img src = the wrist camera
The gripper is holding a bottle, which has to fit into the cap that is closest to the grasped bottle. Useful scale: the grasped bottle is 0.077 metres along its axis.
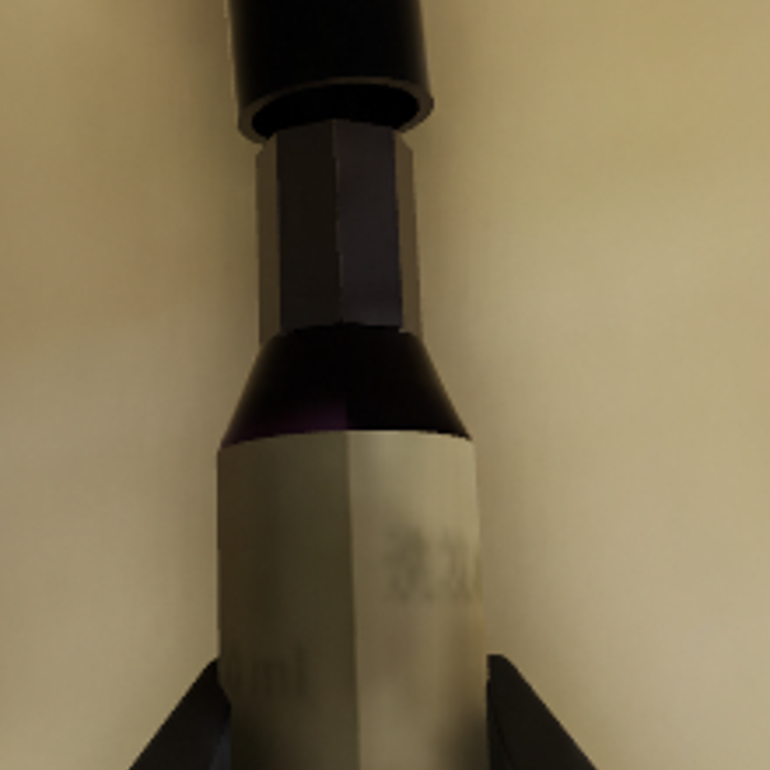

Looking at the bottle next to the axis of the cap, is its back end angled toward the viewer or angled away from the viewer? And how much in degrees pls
toward, 6°
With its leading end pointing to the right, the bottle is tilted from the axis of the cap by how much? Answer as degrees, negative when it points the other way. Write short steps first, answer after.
Leading end at (334, 154)
50 mm back along its center line: (351, 639)
If it were straight, that would be at (384, 634)
The difference has a component of 32.2 px to the left
At about 10.2 px/mm, that's 32.2 / 10.2 = 3.2 mm
Its back end leans asin(3.2 / 50) = 4° that way, so its leading end points to the right
Final answer: +4
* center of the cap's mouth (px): (335, 116)
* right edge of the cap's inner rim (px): (419, 107)
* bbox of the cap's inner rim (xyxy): [252, 83, 419, 146]
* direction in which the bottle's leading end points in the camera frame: [-0.03, -0.98, 0.22]
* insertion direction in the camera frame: [-0.10, -0.99, 0.12]
